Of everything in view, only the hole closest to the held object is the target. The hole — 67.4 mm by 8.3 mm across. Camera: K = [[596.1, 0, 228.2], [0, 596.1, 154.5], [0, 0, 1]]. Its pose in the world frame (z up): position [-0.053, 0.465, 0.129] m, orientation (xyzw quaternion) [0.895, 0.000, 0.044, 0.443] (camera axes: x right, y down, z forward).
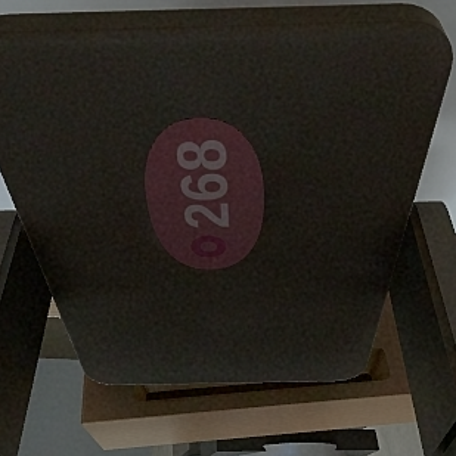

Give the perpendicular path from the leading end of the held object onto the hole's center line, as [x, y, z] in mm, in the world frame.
[9.3, 0.6, -3.1]
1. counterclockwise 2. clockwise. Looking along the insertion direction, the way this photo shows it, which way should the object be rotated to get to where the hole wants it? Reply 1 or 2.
1
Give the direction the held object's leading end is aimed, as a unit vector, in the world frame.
[0.06, -0.99, 0.15]
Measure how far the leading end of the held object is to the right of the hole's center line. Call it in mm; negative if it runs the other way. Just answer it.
-9
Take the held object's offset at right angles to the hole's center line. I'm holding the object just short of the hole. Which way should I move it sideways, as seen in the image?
Right.
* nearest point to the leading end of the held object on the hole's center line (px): [263, 355]
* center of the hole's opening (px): [262, 374]
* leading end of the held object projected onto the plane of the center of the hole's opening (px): [227, 389]
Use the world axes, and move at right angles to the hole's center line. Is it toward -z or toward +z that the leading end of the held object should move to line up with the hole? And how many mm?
3 mm -z
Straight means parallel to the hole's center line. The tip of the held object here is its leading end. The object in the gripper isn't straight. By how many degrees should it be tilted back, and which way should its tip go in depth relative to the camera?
9°, tip away from the camera
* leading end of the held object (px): [226, 372]
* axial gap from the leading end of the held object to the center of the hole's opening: 15 mm
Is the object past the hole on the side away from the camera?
No
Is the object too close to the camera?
Yes.
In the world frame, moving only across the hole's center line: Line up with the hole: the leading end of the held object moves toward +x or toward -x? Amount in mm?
9 mm +x
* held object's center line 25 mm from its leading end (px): [222, 317]
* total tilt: 9°
